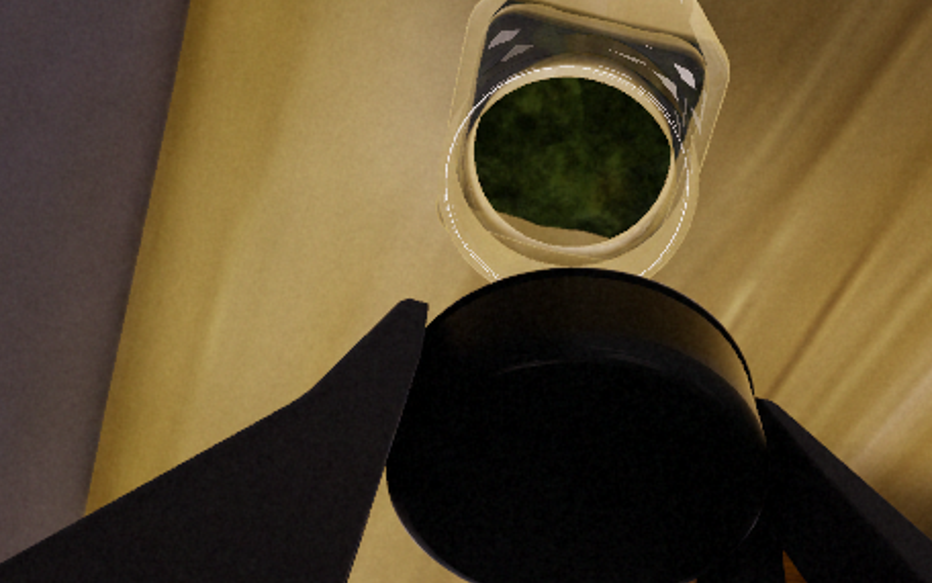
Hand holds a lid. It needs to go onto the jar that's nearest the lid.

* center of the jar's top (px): [565, 192]
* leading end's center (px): [570, 415]
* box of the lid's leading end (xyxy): [397, 264, 752, 532]
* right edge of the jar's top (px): [699, 204]
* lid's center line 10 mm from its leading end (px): [572, 474]
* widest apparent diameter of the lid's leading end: 356 px
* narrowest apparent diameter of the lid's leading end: 267 px
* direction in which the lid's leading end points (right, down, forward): [0.08, -0.60, 0.80]
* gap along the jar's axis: 29 mm
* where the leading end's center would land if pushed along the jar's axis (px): [579, 309]
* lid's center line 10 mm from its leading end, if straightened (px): [566, 466]

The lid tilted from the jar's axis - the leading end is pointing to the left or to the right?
left

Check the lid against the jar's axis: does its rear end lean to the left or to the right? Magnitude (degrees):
4° right

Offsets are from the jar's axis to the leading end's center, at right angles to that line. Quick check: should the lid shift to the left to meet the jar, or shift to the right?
It should shift to the left.

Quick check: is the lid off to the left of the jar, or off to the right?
It's off to the right.

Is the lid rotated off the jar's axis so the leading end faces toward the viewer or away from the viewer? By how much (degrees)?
6° toward

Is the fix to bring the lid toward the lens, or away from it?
Toward the lens, 18 mm.

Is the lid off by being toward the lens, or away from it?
Away from the lens, 18 mm.
